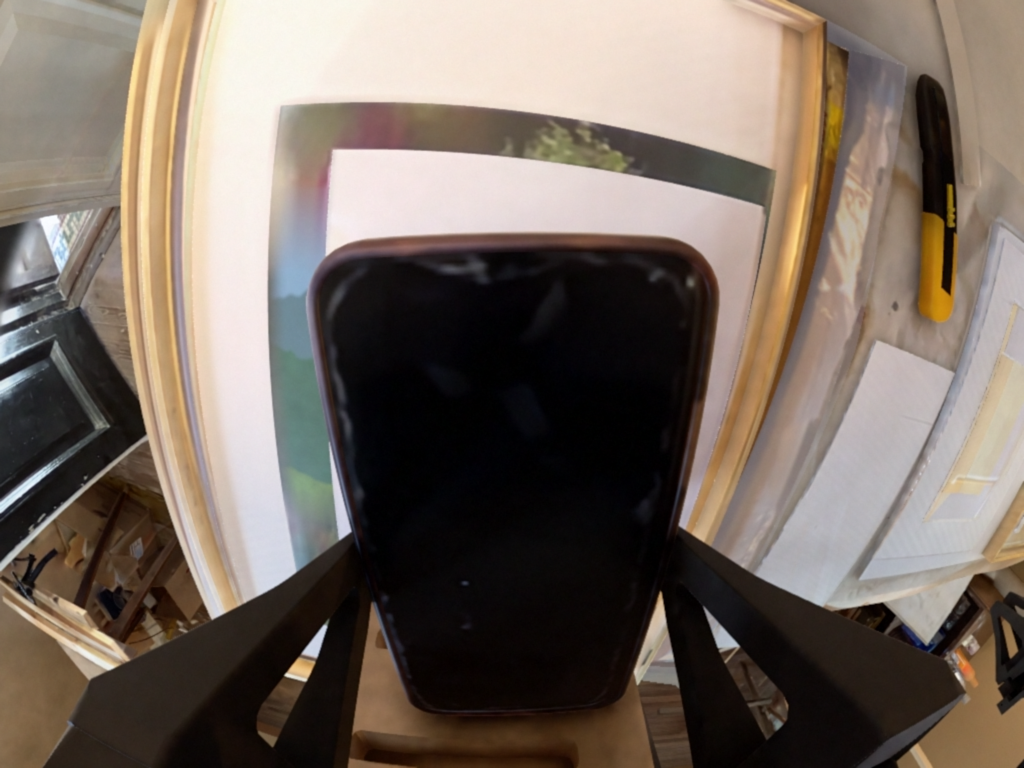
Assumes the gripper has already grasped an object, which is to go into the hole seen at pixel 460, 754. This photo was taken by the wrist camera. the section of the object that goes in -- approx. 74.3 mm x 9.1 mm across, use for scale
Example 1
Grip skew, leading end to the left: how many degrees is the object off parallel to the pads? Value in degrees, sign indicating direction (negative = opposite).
0
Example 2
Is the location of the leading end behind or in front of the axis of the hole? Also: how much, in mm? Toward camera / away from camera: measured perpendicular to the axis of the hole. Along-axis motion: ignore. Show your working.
Leading end at (517, 706), hole at (460, 754)
Gap along the axis ≈ 0.8 mm
Pushed straight in, it lands at (517, 707)
Its miss has a component of 39.7 px away from the viewer
Scale that way ≈ 2.44 px/mm
Offset = 39.7 / 2.44 = 16.3 mm
Answer: Behind, 16.3 mm
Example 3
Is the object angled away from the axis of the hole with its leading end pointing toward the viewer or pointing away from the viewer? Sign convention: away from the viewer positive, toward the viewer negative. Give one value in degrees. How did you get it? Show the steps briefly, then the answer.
If it were straight, the object would be seen about 27° from end-on
It's seen about 26° from end-on
Its rear end leans 27 - 26 = 1° toward the viewer, so its leading end points away from the viewer
Answer: +1
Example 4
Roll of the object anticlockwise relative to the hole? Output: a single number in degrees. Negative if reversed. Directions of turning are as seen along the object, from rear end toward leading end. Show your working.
Across its leading end, its midline runs from (430, 706) to (603, 700)
Matched to the hole, that would run from (430, 704) to (604, 702)
So it's rolled about 2° anticlockwise
Answer: +2
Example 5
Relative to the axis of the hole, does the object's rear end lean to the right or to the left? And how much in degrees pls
Right, 1°
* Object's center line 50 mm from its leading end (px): (517, 629)
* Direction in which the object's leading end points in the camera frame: [0.01, 0.92, 0.39]
